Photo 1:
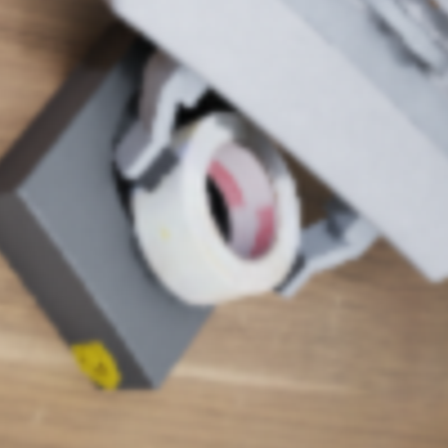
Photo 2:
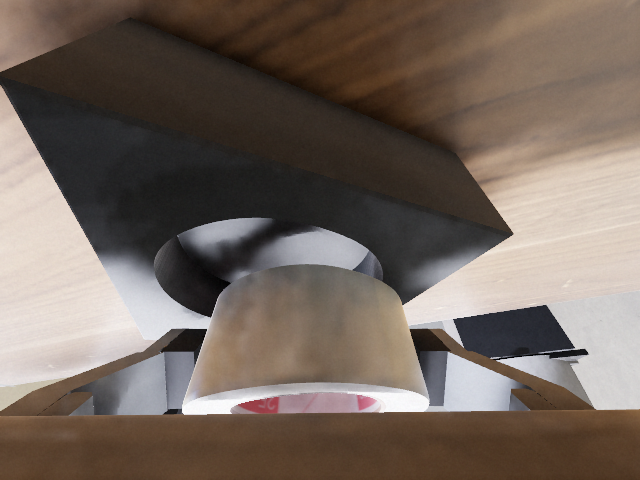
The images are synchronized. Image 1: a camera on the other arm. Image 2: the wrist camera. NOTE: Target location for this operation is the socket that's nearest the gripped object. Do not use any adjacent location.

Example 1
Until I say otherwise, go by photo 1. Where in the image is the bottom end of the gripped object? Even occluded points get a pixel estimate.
(193, 219)
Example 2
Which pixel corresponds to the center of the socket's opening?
(178, 170)
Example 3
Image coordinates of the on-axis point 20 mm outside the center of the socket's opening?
(212, 162)
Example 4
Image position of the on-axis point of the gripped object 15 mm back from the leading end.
(219, 210)
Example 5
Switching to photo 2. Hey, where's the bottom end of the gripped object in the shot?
(309, 320)
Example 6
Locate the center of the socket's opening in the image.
(275, 291)
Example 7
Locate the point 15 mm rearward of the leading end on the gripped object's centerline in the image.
(309, 364)
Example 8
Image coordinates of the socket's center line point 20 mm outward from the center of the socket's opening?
(270, 357)
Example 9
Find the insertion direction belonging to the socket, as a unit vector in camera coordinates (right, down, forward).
[-0.04, -0.78, 0.62]
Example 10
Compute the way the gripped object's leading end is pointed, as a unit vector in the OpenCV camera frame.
[-0.02, -0.70, 0.71]
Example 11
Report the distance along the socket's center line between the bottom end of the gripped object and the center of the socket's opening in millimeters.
4 mm
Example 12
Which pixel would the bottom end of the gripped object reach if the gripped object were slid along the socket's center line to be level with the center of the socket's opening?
(309, 309)
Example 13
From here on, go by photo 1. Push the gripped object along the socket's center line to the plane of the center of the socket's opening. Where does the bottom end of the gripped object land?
(186, 221)
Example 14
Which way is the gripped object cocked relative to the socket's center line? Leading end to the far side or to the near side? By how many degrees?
3° to the near side
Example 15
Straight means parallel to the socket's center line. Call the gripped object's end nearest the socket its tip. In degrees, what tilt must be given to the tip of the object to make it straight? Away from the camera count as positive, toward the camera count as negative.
+3°
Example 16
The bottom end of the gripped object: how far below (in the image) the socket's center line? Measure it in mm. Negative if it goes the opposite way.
19
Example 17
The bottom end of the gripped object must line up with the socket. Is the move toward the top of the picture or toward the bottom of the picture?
Up
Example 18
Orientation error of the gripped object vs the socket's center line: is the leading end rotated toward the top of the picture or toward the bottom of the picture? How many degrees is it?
6° down
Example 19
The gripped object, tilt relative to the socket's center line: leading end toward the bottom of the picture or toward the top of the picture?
Down
